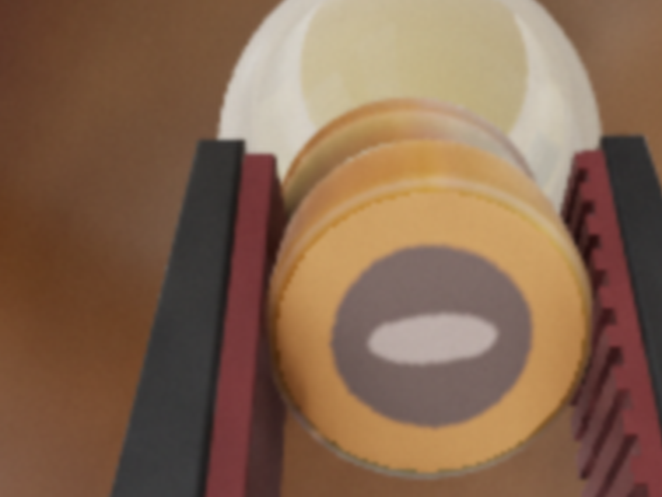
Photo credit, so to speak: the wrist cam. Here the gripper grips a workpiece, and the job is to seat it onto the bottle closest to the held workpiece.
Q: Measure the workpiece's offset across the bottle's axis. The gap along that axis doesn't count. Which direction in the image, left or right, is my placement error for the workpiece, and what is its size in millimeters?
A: Right, 1.9 mm
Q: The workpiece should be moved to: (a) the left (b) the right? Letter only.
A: a
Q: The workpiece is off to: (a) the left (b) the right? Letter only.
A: b
